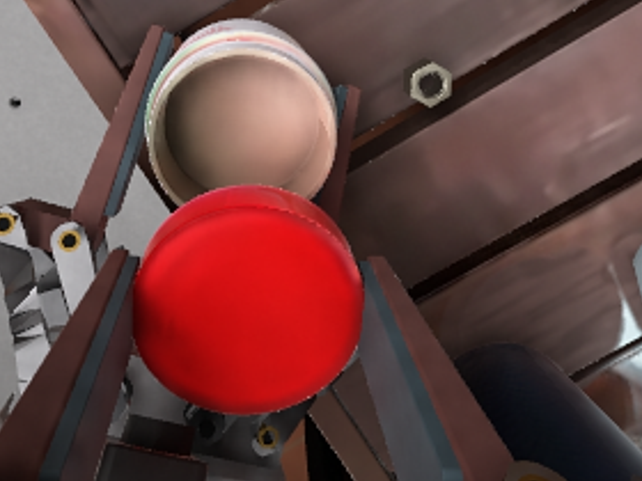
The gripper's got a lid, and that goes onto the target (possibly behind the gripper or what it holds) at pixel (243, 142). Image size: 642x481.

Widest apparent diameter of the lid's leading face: 216 px
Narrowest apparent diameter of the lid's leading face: 192 px
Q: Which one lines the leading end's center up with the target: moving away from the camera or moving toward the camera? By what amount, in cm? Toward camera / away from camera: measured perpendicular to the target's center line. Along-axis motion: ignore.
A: Toward, 3.5 cm
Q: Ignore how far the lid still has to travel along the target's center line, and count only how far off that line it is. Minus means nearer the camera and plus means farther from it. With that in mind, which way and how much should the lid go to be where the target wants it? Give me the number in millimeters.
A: -35 mm
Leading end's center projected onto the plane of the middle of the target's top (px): (247, 260)
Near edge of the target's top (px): (239, 47)
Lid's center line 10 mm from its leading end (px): (248, 309)
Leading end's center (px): (248, 285)
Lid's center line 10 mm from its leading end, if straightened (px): (249, 309)
